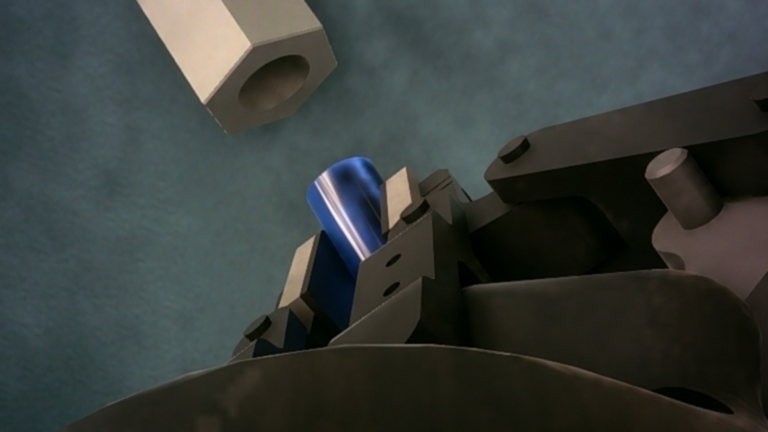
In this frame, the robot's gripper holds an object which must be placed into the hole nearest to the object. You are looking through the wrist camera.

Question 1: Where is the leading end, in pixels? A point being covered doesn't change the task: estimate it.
[340, 182]
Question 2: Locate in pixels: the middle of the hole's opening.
[274, 84]
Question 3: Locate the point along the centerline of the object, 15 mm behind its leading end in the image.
[373, 236]
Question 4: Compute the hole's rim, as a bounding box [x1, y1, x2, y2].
[237, 54, 309, 112]
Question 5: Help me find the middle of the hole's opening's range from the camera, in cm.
20.6 cm
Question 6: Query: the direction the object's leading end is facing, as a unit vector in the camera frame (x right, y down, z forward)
[-0.49, -0.76, 0.42]
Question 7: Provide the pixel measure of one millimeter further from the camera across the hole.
2.2
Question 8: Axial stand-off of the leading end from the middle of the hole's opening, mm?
31.4 mm
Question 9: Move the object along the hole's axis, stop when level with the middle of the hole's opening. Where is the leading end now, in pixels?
[267, 75]
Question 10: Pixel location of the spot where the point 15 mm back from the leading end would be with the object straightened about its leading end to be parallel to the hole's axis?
[377, 237]
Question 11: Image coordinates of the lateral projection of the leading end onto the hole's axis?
[345, 188]
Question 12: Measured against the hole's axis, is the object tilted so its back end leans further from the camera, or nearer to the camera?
Nearer
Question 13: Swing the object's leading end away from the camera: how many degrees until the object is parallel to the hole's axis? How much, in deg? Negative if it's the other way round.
-7
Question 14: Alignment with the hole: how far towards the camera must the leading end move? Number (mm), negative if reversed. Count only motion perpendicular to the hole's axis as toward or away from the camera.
-5.0
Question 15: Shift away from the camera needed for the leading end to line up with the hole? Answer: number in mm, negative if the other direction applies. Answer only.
5.0
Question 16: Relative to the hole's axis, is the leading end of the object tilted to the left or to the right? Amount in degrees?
Right, 2°
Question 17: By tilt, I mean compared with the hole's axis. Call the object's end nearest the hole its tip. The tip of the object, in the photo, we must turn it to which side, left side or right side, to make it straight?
left
